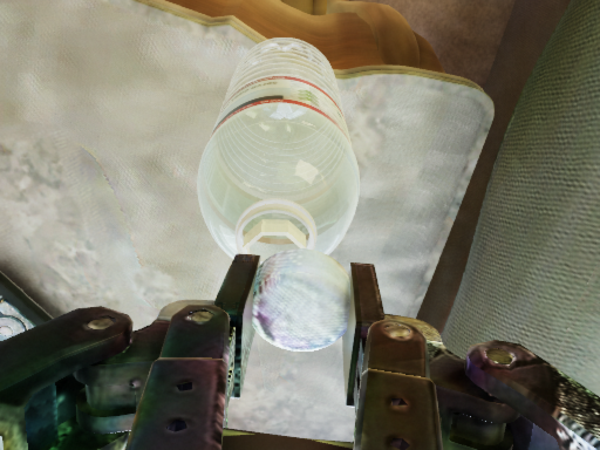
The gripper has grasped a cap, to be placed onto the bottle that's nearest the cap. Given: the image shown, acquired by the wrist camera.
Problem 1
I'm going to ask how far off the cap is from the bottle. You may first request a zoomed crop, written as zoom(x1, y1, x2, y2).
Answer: zoom(140, 110, 420, 390)
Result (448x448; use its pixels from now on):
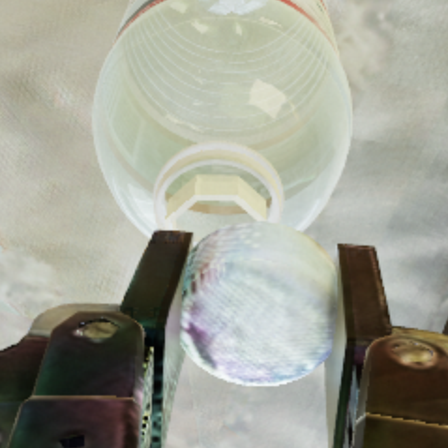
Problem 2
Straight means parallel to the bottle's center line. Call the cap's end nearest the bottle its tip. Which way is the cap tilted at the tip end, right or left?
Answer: Right
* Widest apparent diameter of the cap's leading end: 160 px
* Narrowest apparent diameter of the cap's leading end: 127 px
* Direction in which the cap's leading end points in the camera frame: [0.06, -0.52, 0.85]
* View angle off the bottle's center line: 33.7°
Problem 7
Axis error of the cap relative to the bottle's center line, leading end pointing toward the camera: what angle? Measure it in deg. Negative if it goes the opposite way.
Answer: 1.3
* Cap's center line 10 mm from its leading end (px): (256, 326)
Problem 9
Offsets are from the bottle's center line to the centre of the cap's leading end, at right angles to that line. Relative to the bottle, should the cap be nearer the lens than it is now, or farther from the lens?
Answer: Farther
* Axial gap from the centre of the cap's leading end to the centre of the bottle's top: 29.4 mm
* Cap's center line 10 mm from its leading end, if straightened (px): (260, 325)
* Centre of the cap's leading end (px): (259, 287)
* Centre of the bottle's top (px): (216, 237)
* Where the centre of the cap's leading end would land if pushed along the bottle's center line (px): (258, 196)
